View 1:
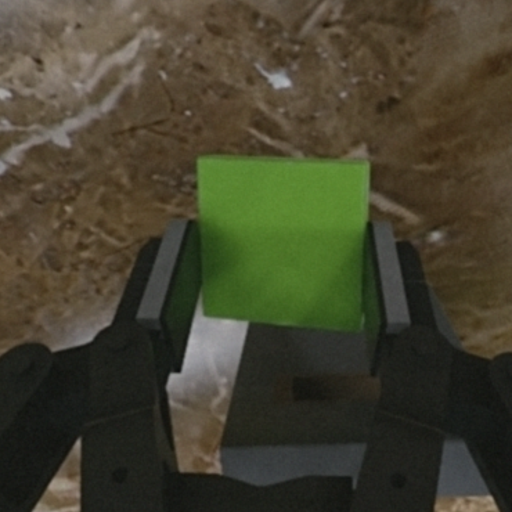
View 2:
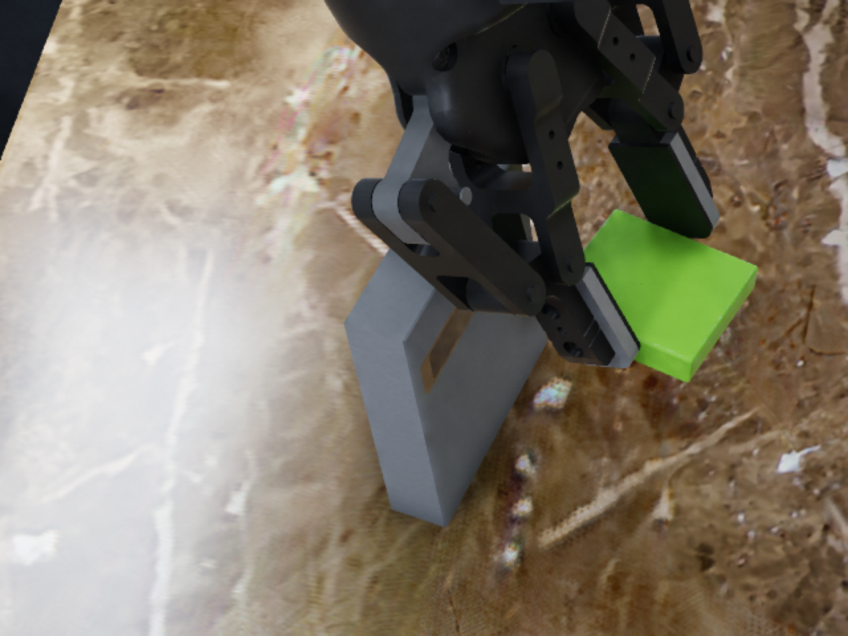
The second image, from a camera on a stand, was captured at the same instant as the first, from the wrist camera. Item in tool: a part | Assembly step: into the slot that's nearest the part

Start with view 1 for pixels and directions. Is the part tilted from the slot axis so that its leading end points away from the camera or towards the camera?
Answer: Towards

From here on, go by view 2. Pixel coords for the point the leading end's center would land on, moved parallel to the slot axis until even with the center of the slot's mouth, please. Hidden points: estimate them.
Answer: (504, 242)

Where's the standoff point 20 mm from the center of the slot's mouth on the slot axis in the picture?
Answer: (528, 322)

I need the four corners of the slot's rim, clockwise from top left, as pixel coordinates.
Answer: (500, 231), (504, 256), (433, 380), (428, 355)

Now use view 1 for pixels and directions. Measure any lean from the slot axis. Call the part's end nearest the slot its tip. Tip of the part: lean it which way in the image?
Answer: Right

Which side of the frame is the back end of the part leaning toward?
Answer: Right

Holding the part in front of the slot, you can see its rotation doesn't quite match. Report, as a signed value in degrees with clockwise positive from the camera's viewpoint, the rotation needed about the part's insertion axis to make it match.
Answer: -10 degrees

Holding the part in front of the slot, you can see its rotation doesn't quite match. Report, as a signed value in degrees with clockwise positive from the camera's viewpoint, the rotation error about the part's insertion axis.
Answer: +10 degrees

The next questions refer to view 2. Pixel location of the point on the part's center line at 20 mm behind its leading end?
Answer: (637, 288)

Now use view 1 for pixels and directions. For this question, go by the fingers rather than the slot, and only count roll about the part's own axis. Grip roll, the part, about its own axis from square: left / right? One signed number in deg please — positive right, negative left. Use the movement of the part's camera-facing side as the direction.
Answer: -11

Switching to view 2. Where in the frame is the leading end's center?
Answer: (578, 263)

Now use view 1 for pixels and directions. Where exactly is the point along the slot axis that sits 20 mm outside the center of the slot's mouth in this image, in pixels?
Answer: (370, 330)

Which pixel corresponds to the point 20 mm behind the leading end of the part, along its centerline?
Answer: (283, 256)

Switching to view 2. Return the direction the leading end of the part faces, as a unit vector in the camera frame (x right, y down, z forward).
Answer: [-0.87, -0.39, 0.32]

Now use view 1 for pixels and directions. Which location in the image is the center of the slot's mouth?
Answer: (370, 385)

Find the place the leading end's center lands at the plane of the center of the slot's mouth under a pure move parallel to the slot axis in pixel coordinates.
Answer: (288, 388)

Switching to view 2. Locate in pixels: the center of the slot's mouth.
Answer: (467, 304)

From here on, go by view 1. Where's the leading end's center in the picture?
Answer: (282, 319)

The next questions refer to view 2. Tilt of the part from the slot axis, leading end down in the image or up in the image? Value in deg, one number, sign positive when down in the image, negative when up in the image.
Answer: -7
